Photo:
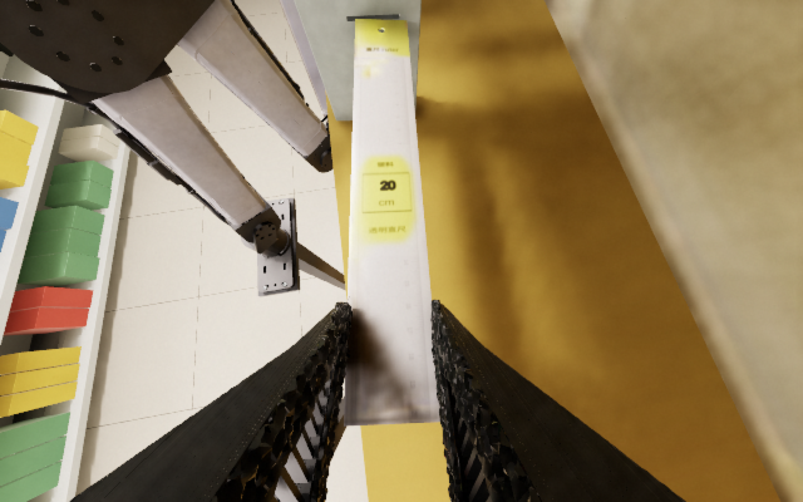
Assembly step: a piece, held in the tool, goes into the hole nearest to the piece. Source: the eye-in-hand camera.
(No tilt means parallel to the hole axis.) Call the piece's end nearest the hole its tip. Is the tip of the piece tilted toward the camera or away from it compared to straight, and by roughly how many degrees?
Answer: Away from the camera, 4°
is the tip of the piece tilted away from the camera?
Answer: yes
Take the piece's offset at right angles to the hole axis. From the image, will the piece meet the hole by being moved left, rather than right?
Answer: Yes
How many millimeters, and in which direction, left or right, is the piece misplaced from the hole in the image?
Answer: 5.9 mm, right
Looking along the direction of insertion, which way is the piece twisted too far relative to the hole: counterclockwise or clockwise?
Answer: clockwise
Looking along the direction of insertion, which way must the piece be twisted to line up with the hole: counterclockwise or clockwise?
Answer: counterclockwise
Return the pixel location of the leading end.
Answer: [381, 20]
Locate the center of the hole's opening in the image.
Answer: [373, 17]
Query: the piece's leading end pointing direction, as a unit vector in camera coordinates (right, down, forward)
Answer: [-0.05, -0.94, 0.33]
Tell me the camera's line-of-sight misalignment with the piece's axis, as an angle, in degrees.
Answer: 26°
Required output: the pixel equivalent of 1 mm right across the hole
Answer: 1.4
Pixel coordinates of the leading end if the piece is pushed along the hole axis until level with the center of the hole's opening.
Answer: [381, 17]
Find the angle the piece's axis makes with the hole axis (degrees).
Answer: 4°
